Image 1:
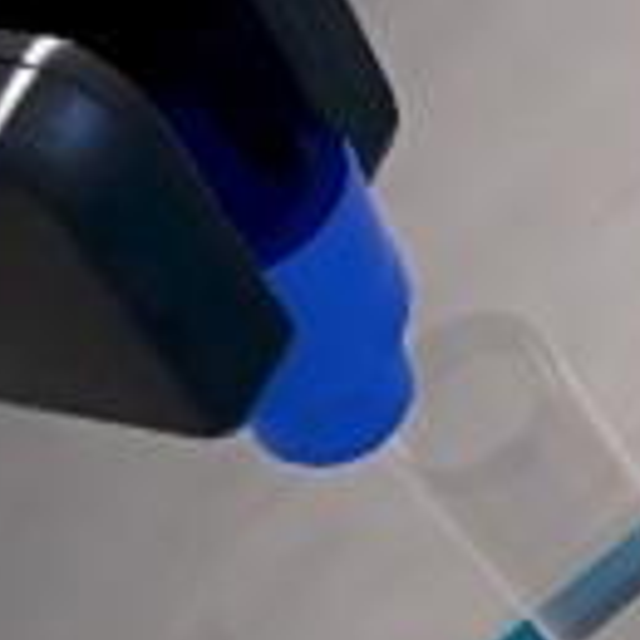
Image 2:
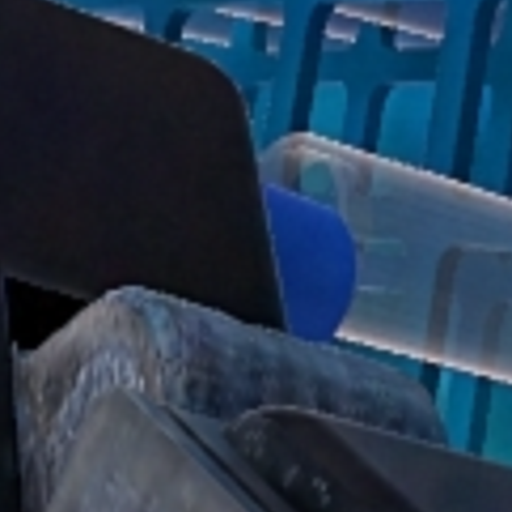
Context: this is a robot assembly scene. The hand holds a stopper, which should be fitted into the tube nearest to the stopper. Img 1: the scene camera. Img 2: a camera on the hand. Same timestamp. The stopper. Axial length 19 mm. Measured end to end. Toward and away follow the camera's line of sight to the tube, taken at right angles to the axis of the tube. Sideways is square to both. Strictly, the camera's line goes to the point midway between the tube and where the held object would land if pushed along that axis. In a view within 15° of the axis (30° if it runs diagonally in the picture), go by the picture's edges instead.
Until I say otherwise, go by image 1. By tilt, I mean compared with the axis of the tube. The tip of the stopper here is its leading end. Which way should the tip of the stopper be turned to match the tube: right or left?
Right

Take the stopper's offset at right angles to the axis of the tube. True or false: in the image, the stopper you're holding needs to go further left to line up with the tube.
False
